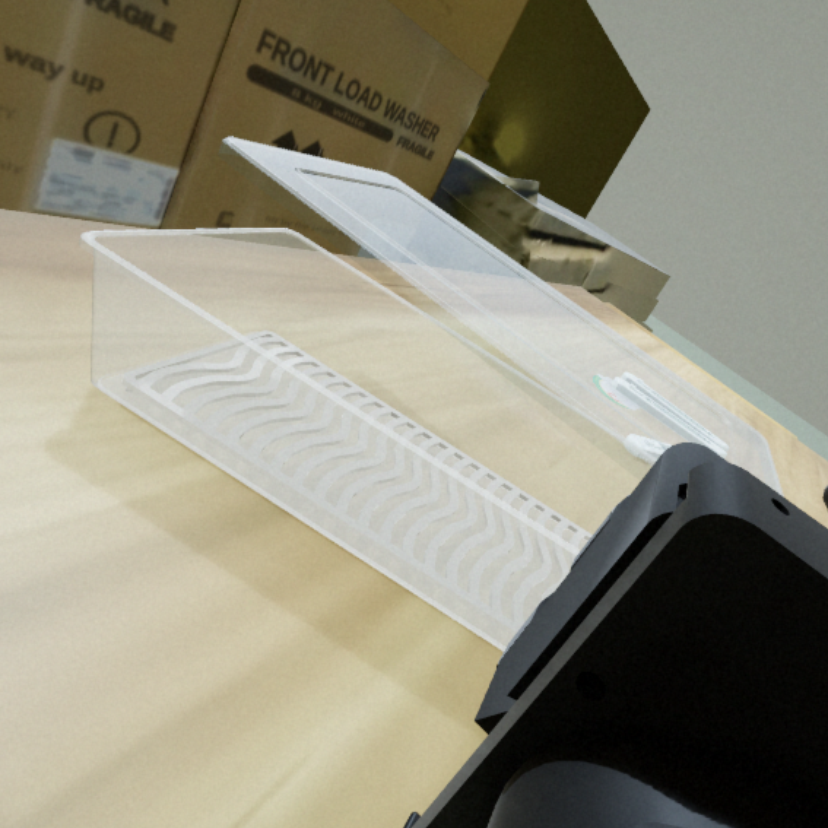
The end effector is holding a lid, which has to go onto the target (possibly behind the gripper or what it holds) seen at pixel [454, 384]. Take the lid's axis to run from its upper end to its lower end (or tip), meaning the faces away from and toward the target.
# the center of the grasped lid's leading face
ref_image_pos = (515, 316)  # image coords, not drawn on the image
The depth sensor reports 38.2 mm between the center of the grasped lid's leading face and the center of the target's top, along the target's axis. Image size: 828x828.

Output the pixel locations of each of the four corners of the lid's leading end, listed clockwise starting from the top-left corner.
(210, 150), (385, 184), (757, 448), (793, 598)

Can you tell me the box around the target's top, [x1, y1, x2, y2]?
[68, 227, 738, 656]

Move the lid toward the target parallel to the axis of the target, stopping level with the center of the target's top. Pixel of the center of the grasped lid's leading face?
(479, 377)

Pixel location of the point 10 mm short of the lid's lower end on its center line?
(525, 300)

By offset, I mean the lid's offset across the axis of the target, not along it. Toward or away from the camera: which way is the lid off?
Away from the camera

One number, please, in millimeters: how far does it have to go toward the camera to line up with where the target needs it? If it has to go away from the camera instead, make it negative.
+19.9 mm

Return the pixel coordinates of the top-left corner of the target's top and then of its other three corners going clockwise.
(68, 229), (289, 227), (692, 480), (738, 656)

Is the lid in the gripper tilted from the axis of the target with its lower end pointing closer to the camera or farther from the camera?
Farther

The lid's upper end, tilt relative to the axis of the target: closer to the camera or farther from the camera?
Closer

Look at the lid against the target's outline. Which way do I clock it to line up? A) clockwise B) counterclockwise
B

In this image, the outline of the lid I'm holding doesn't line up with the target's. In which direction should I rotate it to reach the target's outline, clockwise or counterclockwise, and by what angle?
Counterclockwise, 10°.
